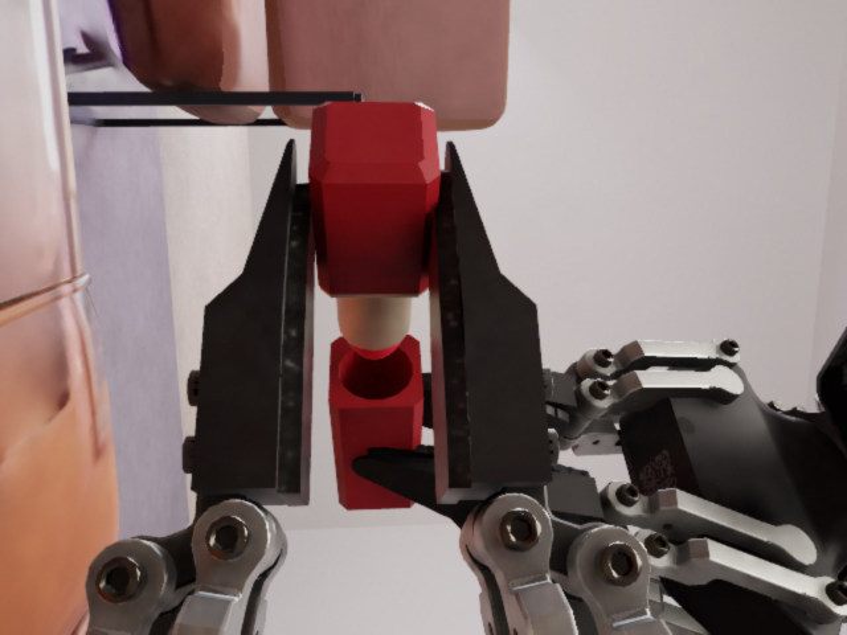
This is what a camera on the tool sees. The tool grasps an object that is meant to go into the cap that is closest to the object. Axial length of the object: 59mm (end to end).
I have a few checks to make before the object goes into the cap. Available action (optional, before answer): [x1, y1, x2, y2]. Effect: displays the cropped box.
[250, 180, 560, 490]
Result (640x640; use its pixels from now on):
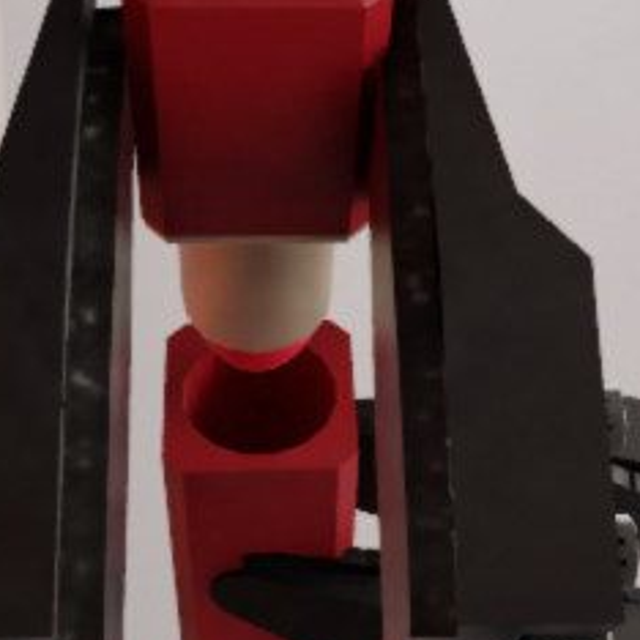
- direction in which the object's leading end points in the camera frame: [-0.05, 0.62, 0.79]

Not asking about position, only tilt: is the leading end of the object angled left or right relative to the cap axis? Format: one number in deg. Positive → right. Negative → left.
-1

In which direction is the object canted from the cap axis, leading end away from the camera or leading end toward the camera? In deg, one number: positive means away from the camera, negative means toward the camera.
5

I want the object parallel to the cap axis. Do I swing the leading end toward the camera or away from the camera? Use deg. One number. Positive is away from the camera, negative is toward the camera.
-5

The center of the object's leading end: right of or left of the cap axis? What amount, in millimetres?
left, 0.2 mm
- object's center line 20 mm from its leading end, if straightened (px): (253, 212)
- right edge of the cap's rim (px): (337, 390)
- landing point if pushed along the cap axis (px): (257, 367)

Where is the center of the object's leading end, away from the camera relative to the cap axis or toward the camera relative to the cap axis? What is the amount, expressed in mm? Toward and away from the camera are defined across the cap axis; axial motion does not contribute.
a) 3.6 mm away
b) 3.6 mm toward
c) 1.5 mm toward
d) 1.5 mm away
a

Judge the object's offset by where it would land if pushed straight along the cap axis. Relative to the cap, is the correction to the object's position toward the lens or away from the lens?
Toward the lens
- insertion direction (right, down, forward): [-0.03, 0.68, 0.73]
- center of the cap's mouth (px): (259, 392)
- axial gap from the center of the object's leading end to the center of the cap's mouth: 3.7 mm
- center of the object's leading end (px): (256, 345)
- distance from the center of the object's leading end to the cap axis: 3.6 mm
